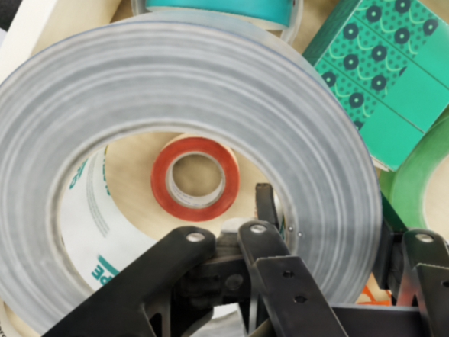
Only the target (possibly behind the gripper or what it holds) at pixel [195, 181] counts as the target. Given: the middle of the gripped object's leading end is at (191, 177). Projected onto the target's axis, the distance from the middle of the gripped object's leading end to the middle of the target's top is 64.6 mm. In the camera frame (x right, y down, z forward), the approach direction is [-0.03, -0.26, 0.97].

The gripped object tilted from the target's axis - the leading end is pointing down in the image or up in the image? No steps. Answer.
Up
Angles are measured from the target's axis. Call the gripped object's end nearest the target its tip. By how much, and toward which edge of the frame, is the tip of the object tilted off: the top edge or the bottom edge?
9° toward the top edge
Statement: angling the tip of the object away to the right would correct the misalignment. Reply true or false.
false
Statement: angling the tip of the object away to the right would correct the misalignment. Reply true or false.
false
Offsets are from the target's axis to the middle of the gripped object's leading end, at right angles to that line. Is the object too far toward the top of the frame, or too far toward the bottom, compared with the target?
Too far toward the top
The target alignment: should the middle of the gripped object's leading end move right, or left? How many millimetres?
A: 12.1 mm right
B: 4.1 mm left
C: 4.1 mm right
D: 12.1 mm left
B
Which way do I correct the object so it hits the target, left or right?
left
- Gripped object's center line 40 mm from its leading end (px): (176, 225)
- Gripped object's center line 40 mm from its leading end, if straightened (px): (181, 208)
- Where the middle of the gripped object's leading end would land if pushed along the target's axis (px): (201, 146)
